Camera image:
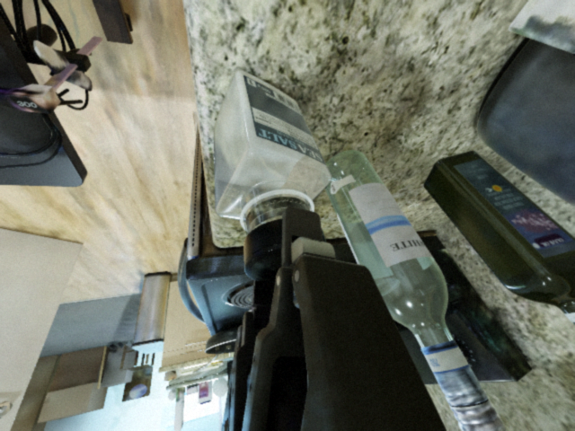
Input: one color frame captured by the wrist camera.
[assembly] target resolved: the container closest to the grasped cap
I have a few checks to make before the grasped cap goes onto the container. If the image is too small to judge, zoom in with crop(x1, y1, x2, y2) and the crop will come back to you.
crop(210, 160, 360, 310)
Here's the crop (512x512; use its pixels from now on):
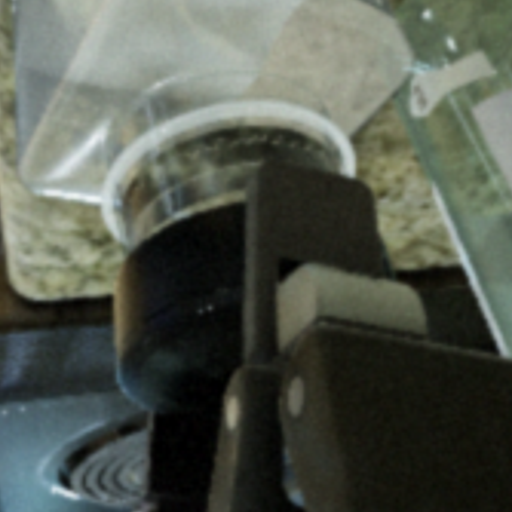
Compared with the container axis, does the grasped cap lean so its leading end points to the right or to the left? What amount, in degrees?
right, 4°
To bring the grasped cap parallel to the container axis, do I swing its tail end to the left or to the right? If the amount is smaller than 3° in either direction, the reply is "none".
right
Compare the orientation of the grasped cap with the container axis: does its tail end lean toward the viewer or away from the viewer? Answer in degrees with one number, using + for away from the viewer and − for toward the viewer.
-1
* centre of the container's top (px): (246,255)
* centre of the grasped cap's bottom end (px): (252,278)
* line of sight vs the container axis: 59°
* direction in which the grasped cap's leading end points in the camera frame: [-0.14, -0.79, 0.60]
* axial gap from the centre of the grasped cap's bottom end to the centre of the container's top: 5.3 mm
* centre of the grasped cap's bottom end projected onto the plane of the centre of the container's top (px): (247,256)
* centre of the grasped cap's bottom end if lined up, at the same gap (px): (251,277)
